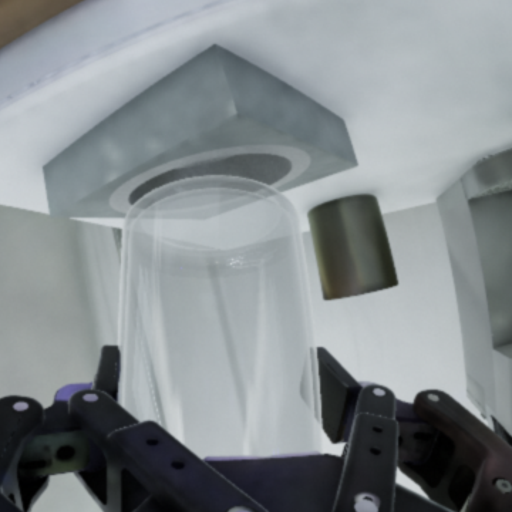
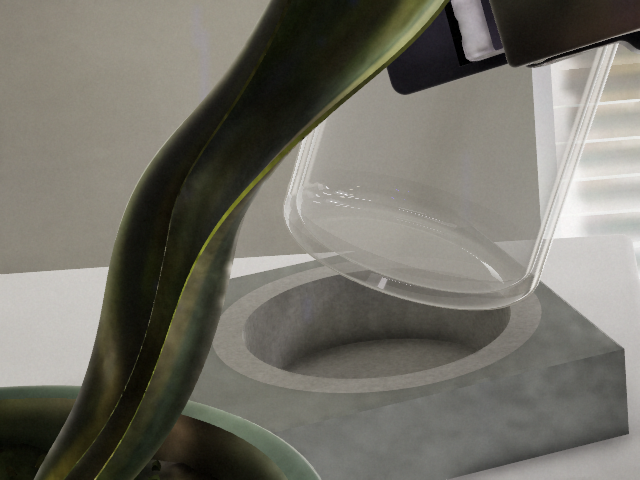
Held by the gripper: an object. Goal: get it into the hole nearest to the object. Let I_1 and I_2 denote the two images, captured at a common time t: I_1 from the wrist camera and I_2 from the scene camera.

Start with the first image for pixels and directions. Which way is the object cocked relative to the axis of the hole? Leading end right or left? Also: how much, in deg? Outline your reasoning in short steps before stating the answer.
Leading end at x=210, y=220
50 mm back along its center line: x=216, y=334
If it were straight, that would be at x=234, y=336
The difference has a component of 16.3 px left
At about 2.49 px/mm, that's 16.3 / 2.49 = 6.5 mm
Its back end leans asin(6.5 / 50) = 7° that way, so its leading end points right
Final answer: 7° right
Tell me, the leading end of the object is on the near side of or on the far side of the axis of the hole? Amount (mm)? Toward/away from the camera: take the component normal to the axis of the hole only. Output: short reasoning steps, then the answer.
The first image: leading end at x=210, y=220, hole at x=211, y=185
The second image: leading end at x=405, y=260, hole at x=375, y=320
Let g be the gap along the axis, d the offset away from the first image's camera, and s the offset to the right in the first image
s ≈ -3.6 mm
In the first image it looks 14.2 mm out along the axis: 0.97 g + 0.26 d = 14.2
In the second image it looks 9.8 mm across the axis (right is positive): -0.95 d - 0.3 s = 9.8
Solving: g = 17.1 mm, d = -9.2 mm
Final answer: 9.2 mm to the near side
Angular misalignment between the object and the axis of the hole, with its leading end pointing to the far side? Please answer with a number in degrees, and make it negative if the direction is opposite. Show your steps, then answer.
If it were straight, the object would be seen about 80° from end-on
It's seen about 60° from end-on
Its back end leans 80 - 60 = 20° to the near side, so its leading end points to the far side
Final answer: +20
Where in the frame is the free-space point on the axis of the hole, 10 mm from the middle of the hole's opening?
x=215, y=206
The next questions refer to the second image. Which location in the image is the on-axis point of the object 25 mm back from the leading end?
x=430, y=178
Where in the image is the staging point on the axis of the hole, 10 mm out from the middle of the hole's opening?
x=372, y=288
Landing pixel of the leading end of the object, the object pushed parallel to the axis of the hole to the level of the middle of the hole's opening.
x=410, y=316
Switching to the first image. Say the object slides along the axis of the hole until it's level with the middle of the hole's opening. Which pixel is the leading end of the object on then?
x=201, y=182
